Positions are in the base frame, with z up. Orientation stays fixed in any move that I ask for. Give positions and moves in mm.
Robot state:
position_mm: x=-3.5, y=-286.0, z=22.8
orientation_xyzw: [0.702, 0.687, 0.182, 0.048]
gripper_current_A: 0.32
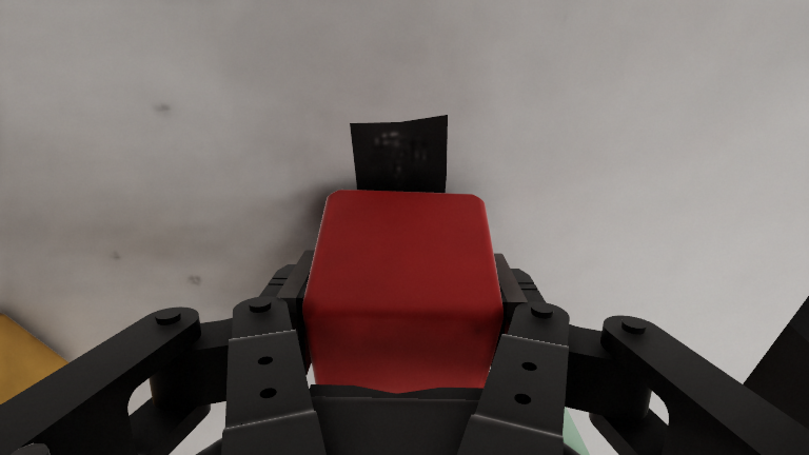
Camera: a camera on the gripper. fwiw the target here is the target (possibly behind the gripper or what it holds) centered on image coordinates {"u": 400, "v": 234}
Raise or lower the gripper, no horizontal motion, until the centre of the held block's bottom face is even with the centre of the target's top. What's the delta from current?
x=0.0, y=0.0, z=-6.7

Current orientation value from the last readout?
[0.702, 0.687, 0.182, 0.048]
